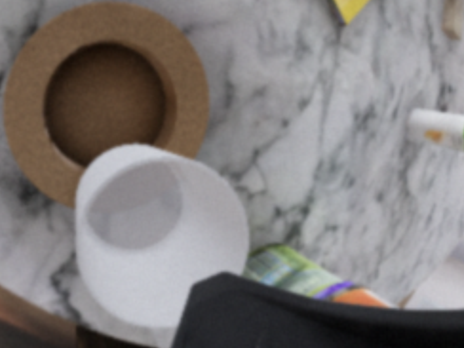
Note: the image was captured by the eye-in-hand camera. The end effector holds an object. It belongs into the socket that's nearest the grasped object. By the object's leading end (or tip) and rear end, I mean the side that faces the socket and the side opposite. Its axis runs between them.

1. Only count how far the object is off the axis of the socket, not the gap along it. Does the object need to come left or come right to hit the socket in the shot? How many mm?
Left, 5.0 mm

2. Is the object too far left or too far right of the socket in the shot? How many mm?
Right, 5.0 mm

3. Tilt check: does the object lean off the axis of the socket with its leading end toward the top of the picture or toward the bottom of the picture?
down

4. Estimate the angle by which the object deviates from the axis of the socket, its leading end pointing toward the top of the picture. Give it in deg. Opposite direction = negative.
-7

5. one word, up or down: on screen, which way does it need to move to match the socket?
up

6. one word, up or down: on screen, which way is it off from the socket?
down

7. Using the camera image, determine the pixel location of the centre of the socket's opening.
[112, 109]

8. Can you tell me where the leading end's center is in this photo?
[134, 202]

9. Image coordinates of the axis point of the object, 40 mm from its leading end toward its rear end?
[159, 239]

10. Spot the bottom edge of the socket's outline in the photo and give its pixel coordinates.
[117, 177]

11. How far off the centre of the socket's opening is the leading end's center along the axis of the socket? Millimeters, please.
Can't tell exactly when looking along the axis: probably 0 to 8 mm. A side view would help.

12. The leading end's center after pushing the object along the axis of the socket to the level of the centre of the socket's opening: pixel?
[132, 199]
